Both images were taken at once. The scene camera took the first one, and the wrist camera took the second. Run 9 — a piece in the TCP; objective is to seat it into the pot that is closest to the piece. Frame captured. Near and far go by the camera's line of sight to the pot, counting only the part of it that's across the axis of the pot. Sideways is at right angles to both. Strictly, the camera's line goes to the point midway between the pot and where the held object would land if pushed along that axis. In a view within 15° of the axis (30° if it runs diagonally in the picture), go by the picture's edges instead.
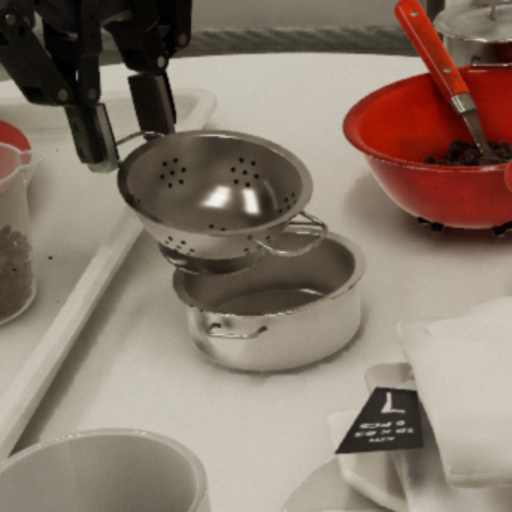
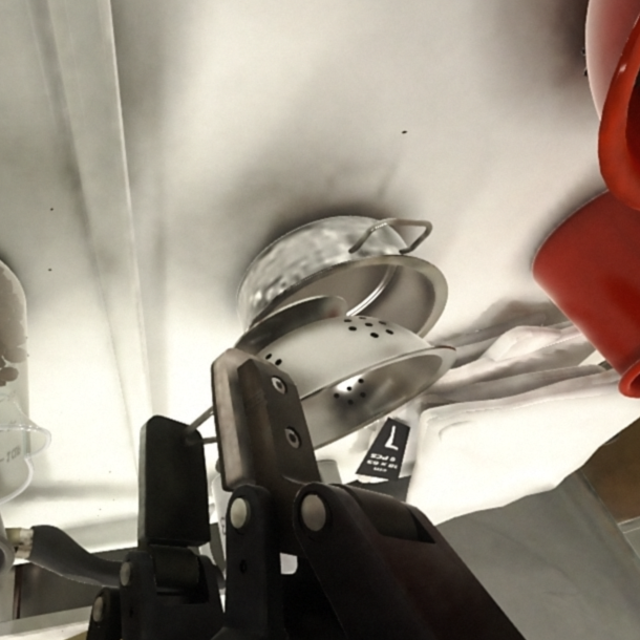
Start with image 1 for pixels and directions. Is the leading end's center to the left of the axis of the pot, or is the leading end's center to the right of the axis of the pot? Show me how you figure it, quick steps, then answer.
Leading end at (211,244), pot at (268,269)
Gap along the axis ≈ 7.4 mm
Pushed straight in, it lands at (213,257)
Its miss has a component of 52.8 px to the left
Scale that way ≈ 1.91 px/mm
Offset = 52.8 / 1.91 = 27.6 mm
So: left
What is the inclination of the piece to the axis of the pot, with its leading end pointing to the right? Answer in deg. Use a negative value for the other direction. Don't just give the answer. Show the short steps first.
Leading end at (211,244)
30 mm back along its center line: (214,196)
If it were straight, that would be at (204,192)
The difference has a component of 9.5 px to the right
At about 1.94 px/mm, that's 9.5 / 1.94 = 4.9 mm
Its back end leans asin(4.9 / 30) = 9° that way, so its leading end points to the left
So: -9
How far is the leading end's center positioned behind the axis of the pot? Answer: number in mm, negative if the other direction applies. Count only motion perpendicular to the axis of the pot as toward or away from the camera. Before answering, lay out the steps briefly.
Image 1: leading end at (211,244), pot at (268,269)
Image 2: leading end at (287,336), pot at (341,334)
Let g be the gap along the axis, d the offset away from image 1's camera, and s the offset to the right in image 1
s ≈ -27.6 mm
In image 1 it looks 16.4 mm out along the axis: 0.9 g + 0.45 d + 0.01 s = 16.4
In image 2 it looks -8.5 mm out along the axis: 0.86 g - 0.5 d + 0.13 s = -8.5
Solving: g = 7.3 mm, d = 22.4 mm
So: 22.4
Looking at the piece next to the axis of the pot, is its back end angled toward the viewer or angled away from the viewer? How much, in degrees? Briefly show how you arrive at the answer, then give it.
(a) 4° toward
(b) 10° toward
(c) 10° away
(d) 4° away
If it were straight, the piece would be seen about 65° from end-on
It's seen about 55° from end-on
Its back end leans 65 - 55 = 10° toward the viewer, so its leading end points away from the viewer
So: b
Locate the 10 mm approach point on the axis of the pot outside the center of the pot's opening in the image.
(266,251)
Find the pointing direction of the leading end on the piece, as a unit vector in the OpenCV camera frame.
[-0.04, 0.79, 0.61]
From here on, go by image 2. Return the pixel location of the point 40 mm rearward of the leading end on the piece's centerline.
(334,419)
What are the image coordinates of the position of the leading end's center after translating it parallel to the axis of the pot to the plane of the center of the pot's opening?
(282,323)
